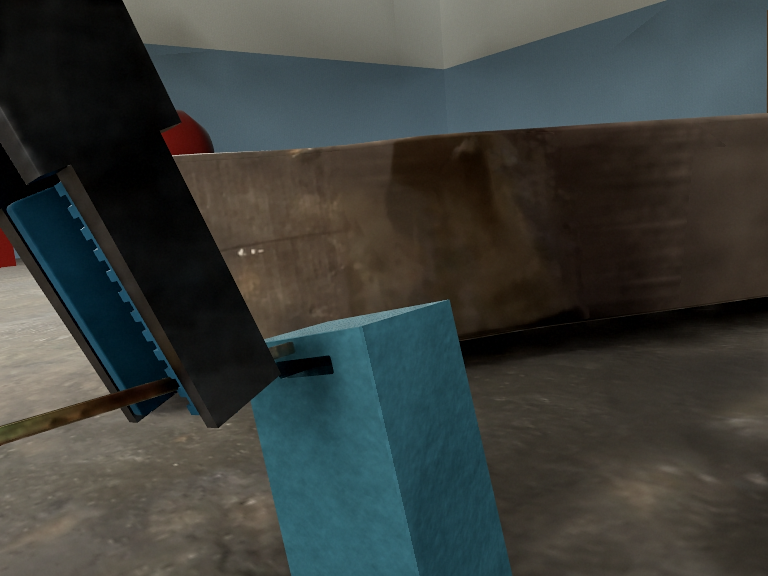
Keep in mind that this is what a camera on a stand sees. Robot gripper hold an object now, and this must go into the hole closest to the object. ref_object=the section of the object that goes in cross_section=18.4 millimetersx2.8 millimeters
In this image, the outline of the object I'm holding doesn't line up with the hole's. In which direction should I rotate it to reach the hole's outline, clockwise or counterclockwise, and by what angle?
Clockwise, 6°.
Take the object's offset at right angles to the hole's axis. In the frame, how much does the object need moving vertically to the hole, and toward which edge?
5.3 mm, toward the bottom edge
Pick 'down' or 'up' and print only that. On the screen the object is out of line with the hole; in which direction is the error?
up
